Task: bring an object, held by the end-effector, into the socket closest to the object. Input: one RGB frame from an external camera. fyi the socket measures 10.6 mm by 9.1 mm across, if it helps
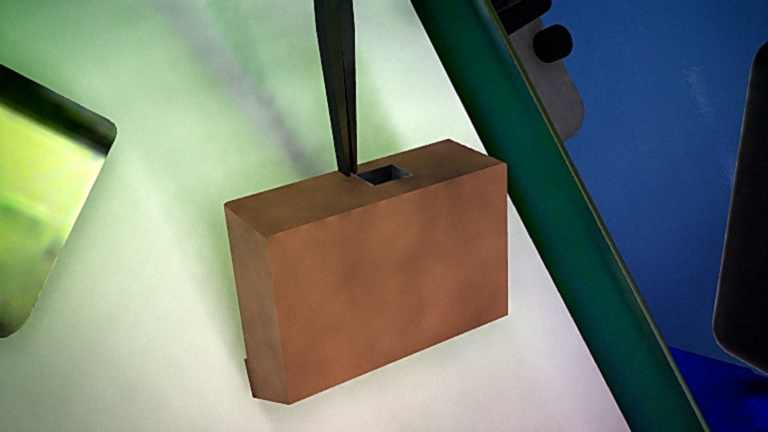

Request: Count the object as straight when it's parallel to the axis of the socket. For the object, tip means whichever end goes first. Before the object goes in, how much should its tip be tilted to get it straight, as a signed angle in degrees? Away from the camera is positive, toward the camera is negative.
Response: -4°

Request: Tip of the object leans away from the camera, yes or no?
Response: Yes

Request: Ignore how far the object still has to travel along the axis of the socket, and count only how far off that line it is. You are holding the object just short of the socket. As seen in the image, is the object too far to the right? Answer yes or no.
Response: No

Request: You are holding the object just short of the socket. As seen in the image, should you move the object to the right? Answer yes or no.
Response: Yes
